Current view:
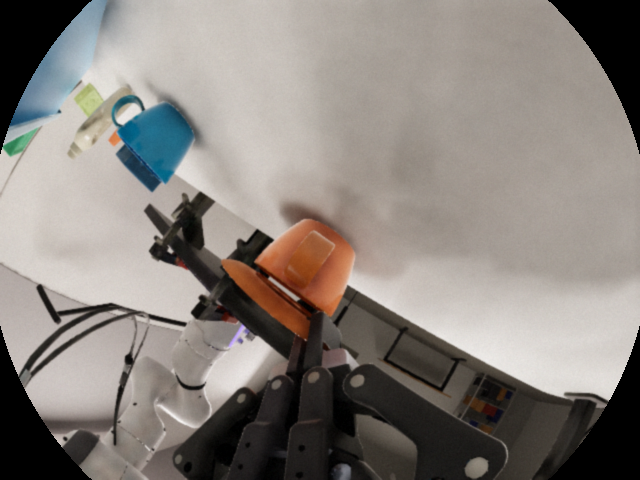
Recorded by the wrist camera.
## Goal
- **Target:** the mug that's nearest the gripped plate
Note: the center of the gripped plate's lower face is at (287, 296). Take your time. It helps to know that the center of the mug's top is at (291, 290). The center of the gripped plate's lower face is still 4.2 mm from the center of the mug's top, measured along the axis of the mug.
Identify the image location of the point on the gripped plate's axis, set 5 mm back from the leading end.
(282, 302)
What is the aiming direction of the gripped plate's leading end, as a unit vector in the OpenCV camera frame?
[0.61, -0.75, 0.23]
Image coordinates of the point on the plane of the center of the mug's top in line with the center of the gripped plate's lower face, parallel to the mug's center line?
(291, 291)
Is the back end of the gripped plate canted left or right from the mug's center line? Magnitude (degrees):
3.0° left
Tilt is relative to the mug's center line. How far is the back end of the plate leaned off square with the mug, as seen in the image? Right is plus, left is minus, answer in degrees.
-3.0°
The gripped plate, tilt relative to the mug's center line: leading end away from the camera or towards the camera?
towards
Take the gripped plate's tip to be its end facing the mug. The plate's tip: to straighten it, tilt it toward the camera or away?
Away, by 3.0°.
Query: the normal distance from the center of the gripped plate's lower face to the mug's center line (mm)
11.7
